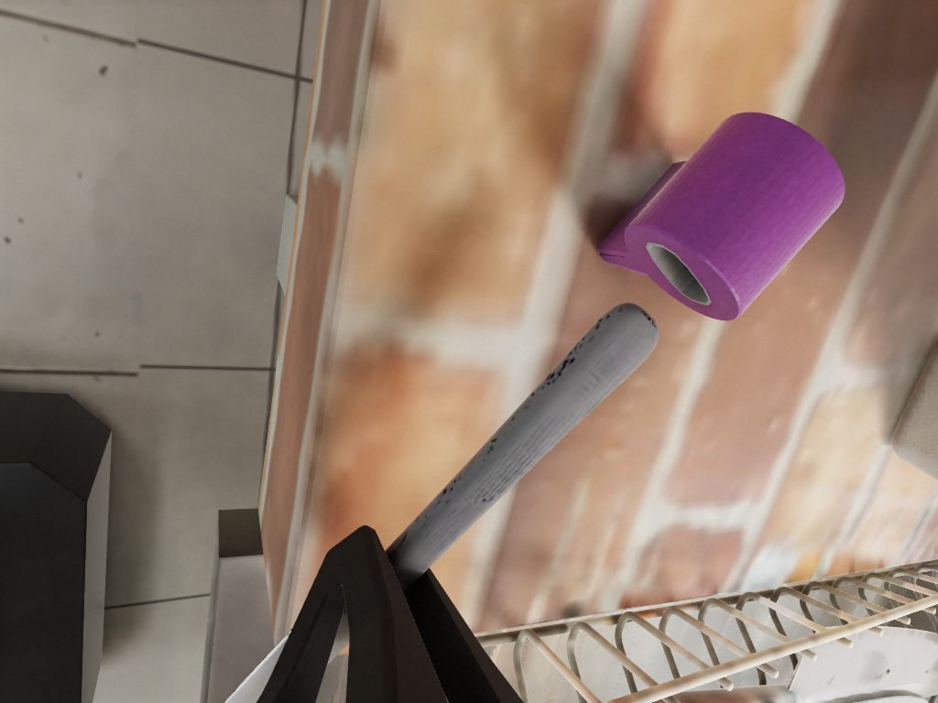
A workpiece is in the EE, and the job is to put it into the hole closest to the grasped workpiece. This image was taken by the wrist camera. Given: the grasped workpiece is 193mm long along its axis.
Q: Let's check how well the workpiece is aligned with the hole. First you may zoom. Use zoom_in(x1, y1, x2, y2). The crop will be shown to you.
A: zoom_in(460, 120, 820, 480)
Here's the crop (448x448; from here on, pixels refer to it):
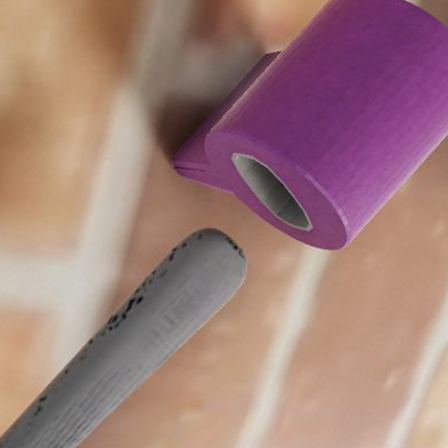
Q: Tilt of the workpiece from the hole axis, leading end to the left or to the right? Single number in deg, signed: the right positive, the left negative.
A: 2
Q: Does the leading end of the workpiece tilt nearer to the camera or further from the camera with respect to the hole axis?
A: Nearer
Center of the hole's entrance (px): [271, 192]
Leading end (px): [232, 241]
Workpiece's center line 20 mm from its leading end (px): [155, 320]
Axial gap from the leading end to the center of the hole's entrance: 11.4 mm
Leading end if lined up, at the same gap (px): [229, 239]
